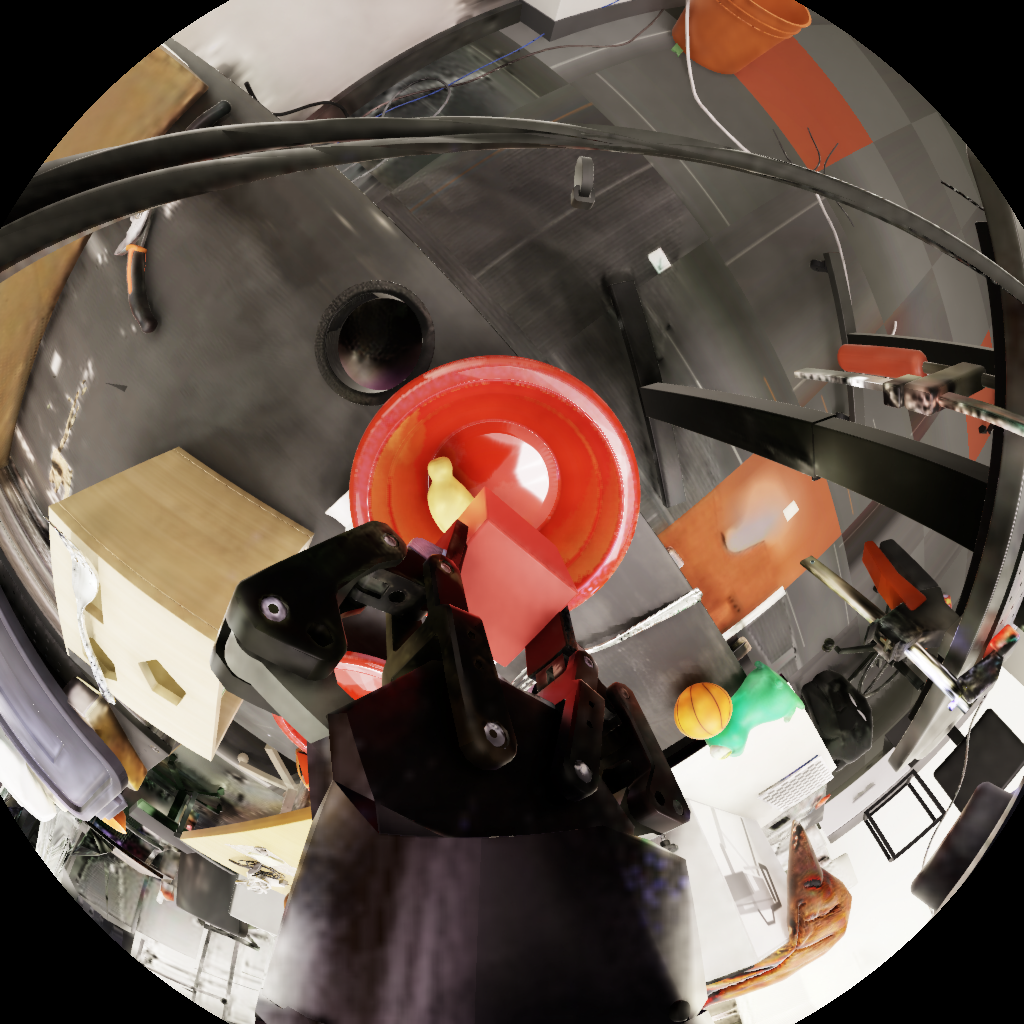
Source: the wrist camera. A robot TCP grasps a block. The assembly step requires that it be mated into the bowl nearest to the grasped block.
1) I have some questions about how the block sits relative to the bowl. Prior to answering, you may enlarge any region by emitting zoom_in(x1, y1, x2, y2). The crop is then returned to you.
zoom_in(240, 210, 710, 680)
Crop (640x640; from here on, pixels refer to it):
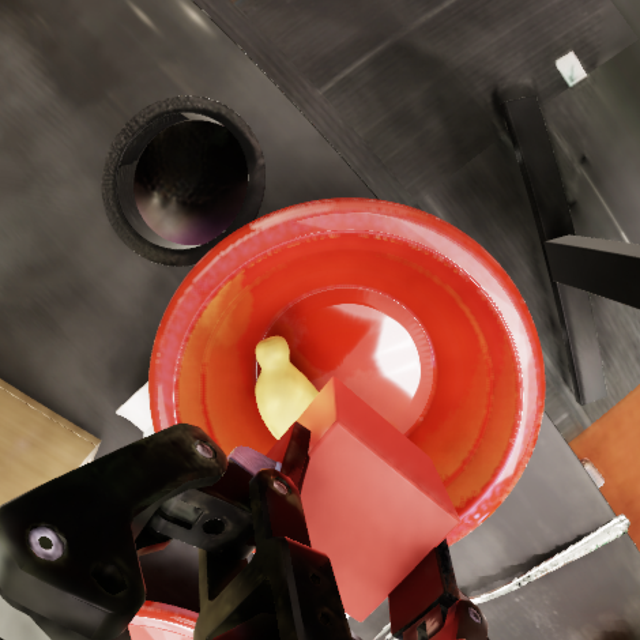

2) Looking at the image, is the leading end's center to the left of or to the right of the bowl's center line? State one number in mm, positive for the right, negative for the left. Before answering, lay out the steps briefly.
Leading end at (343, 465), bowl at (348, 414)
Gap along the axis ≈ 37.0 mm
Pushed straight in, it lands at (340, 426)
Its miss has a component of 8.3 px to the left
Scale that way ≈ 2.35 px/mm
Offset = 8.3 / 2.35 = 3.5 mm
=> -3.5

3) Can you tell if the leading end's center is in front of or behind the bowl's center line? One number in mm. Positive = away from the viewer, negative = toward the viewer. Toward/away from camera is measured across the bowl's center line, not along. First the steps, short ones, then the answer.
Leading end at (343, 465), bowl at (348, 414)
Gap along the axis ≈ 37.0 mm
Pushed straight in, it lands at (340, 426)
Its miss has a component of 11.0 px away from the viewer
Scale that way ≈ 2.18 px/mm
Offset = 11.0 / 2.18 = 5.0 mm
=> 5.0

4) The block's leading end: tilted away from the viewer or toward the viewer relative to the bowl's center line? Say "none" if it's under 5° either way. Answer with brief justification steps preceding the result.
Leading end at (343, 465)
30 mm back along its center line: (345, 504)
If it were straight, that would be at (346, 508)
The difference has a component of 4.0 px toward the viewer
At about 2.7 px/mm, that's 4.0 / 2.7 = 1.5 mm
Its tail end leans asin(1.5 / 30) = 3° that way, so its leading end points away from the viewer
=> none

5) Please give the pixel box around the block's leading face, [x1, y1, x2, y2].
[250, 375, 435, 544]

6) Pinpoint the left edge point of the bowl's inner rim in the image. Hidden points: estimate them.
(178, 428)

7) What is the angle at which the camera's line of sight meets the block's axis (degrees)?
24°

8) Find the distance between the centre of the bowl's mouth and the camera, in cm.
23.2 cm

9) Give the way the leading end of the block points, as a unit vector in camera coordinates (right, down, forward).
[-0.07, -0.32, 0.95]

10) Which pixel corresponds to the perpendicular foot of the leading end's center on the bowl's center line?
(351, 452)
